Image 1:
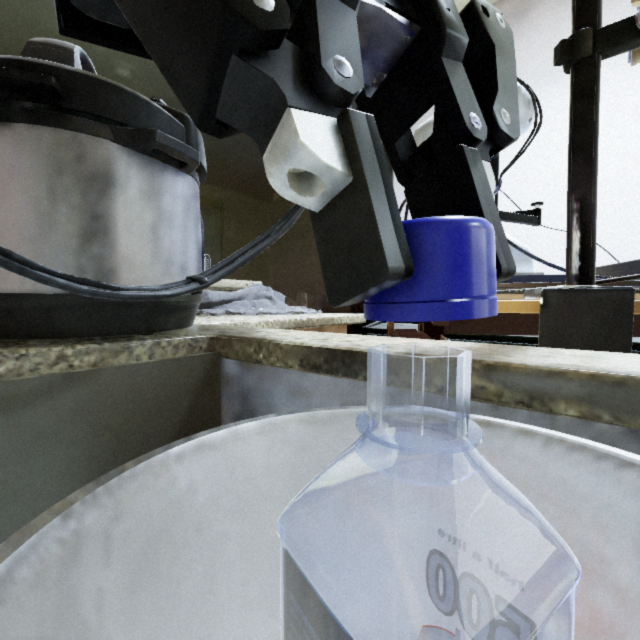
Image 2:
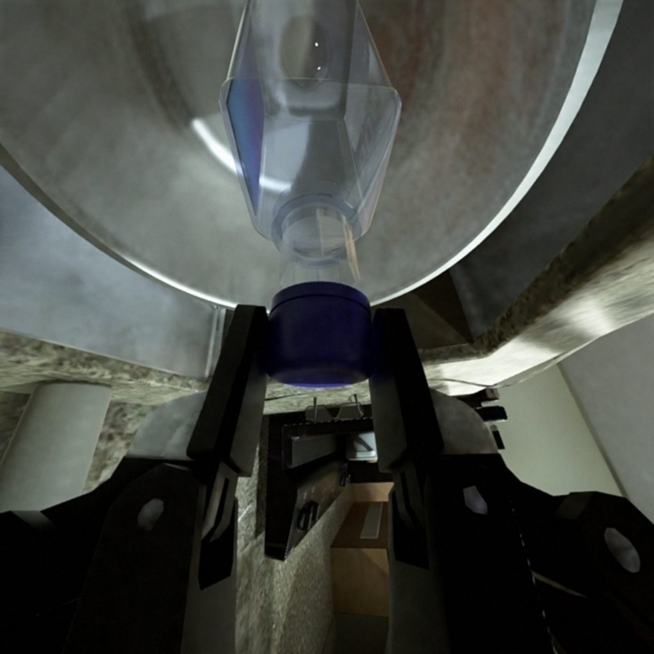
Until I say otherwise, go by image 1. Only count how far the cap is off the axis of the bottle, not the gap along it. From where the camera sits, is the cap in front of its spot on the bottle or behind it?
in front
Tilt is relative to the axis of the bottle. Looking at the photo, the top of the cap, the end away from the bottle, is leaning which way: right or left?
left
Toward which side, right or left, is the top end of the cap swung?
left
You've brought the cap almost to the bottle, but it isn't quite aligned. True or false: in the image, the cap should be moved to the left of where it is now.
True
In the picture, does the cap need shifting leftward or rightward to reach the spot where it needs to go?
It needs shifting leftward.
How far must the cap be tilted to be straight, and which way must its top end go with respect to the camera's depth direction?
2 degrees, top end away from the camera
